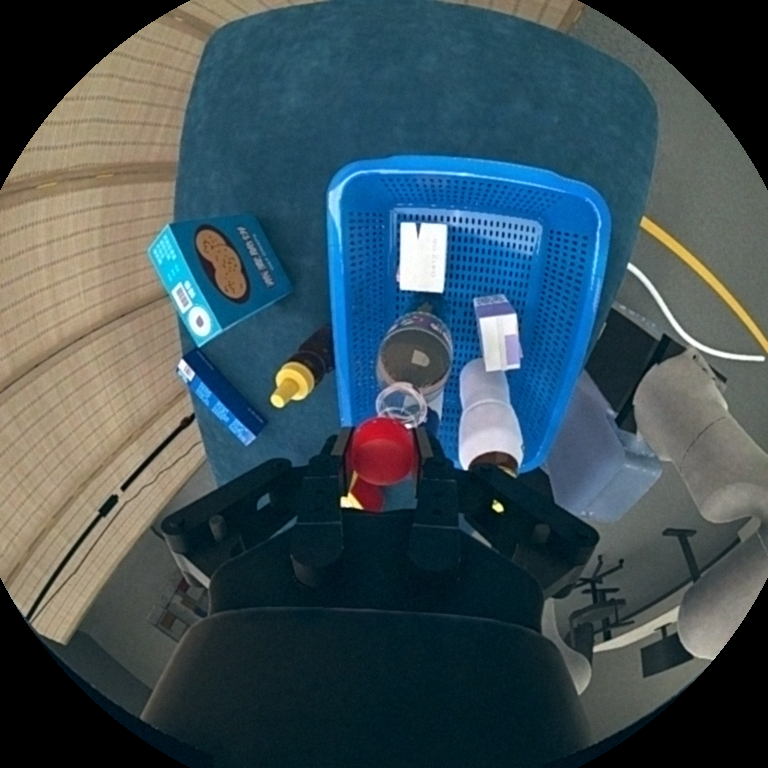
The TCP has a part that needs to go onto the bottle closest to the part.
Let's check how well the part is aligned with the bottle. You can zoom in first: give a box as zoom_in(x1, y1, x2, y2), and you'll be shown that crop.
zoom_in(330, 350, 480, 500)
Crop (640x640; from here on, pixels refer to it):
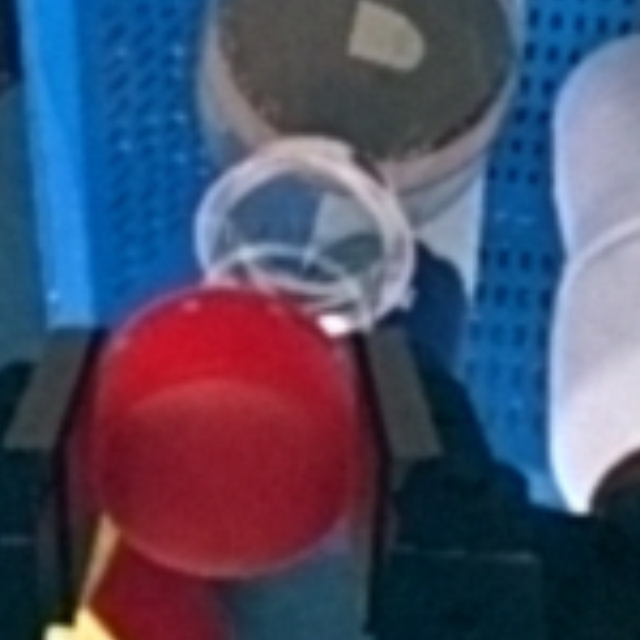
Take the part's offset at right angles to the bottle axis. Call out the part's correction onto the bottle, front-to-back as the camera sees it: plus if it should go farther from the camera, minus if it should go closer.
+7 mm
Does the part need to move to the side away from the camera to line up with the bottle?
Yes
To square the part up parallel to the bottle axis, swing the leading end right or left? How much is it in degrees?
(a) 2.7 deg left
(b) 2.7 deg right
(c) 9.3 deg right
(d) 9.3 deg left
c
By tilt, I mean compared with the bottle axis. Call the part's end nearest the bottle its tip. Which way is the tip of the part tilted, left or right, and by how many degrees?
Left, 9.3 degrees
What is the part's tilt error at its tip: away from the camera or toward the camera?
The tip is off by 11.7° away from the camera.
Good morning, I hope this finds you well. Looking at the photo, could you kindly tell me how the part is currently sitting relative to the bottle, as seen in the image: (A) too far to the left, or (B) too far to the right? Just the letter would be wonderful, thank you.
A
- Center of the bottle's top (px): (283, 317)
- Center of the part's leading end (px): (226, 397)
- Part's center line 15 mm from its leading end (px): (224, 471)
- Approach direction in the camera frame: [0.21, -0.50, 0.84]
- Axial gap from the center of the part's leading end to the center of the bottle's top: 26 mm
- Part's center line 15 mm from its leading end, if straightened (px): (196, 485)
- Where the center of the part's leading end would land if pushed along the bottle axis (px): (267, 270)
